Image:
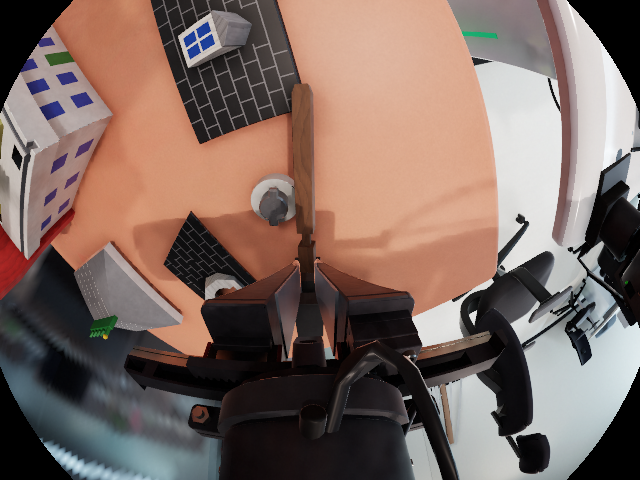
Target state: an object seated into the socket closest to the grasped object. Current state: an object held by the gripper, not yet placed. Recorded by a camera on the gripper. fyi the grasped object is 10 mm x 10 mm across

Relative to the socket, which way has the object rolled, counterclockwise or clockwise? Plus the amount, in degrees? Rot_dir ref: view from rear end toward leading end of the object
Clockwise, 10 deg
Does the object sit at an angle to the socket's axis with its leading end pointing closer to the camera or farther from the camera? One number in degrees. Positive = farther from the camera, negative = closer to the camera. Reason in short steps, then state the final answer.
Leading end at (307, 268)
50 mm back along its center line: (305, 197)
If it were straight, that would be at (304, 204)
The difference has a component of 7.4 px farther from the camera
At about 0.84 px/mm, that's 7.4 / 0.84 = 8.8 mm
Its rear end leans asin(8.8 / 50) = 10° that way, so its leading end points closer to the camera
Answer: -10
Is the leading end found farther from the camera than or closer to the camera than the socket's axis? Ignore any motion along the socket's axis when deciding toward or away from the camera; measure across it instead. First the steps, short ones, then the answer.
Leading end at (307, 268), socket at (308, 286)
Gap along the axis ≈ 14.8 mm
Pushed straight in, it lands at (308, 283)
Its miss has a component of 3.5 px farther from the camera
Scale that way ≈ 1.04 px/mm
Offset = 3.5 / 1.04 = 3.4 mm
Answer: Farther
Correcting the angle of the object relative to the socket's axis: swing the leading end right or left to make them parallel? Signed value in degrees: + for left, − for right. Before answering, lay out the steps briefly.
Leading end at (307, 268)
50 mm back along its center line: (305, 197)
If it were straight, that would be at (304, 204)
The difference has a component of 0.8 px right
At about 1.76 px/mm, that's 0.8 / 1.76 = 0.5 mm
Its rear end leans asin(0.5 / 50) = 1° that way, so its leading end points left
Answer: -1
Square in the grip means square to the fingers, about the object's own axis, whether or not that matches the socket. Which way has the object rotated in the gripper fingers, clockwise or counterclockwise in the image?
Clockwise
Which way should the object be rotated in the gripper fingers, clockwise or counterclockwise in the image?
Counterclockwise
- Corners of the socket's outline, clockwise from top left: (301, 281), (316, 280), (316, 292), (301, 292)
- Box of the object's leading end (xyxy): [299, 264, 316, 273]
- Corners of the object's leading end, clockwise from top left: (302, 264), (316, 265), (314, 273), (299, 272)
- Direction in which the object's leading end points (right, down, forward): [0.01, 0.88, 0.47]
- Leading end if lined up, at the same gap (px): (308, 272)
